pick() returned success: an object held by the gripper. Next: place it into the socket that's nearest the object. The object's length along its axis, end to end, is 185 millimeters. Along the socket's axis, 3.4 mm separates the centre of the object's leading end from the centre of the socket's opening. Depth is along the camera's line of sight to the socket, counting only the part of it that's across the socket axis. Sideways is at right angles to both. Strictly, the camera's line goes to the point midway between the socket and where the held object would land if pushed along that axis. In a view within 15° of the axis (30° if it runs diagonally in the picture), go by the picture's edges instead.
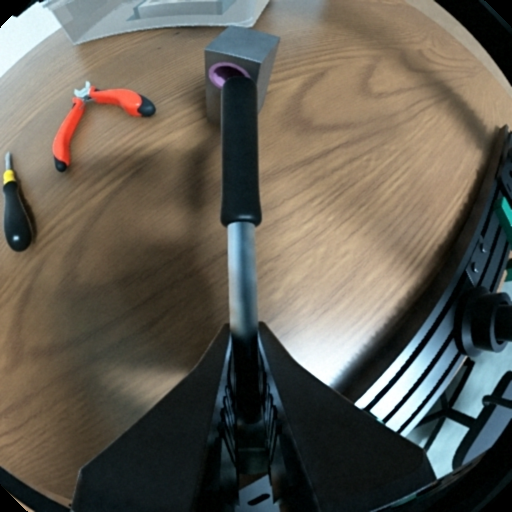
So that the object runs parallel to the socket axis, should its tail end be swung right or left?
left
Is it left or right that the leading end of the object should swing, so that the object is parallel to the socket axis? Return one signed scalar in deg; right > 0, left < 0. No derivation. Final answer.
19
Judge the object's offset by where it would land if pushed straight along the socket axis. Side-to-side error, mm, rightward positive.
7 mm
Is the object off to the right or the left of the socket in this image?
The right
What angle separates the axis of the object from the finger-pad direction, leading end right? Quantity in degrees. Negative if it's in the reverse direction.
1
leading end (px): (239, 84)
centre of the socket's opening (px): (229, 78)
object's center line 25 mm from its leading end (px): (239, 113)
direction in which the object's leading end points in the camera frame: [-0.03, -0.98, 0.18]
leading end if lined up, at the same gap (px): (227, 81)
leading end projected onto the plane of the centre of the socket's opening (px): (242, 81)
